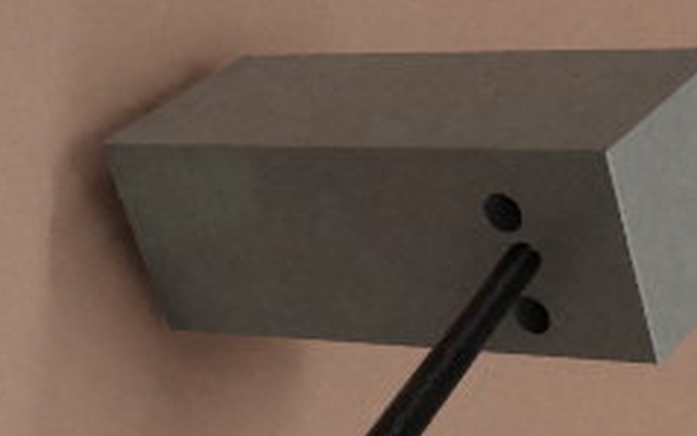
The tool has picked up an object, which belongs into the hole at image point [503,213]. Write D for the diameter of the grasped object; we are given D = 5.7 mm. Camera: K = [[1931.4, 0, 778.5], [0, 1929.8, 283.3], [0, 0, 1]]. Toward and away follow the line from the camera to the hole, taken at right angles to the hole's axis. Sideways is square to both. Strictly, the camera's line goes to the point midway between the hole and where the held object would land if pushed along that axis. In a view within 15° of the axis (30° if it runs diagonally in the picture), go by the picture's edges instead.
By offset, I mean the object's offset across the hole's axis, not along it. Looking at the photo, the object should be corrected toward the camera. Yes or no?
No
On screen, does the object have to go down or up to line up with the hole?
Up
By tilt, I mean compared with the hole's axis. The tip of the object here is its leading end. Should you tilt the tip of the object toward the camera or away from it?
toward
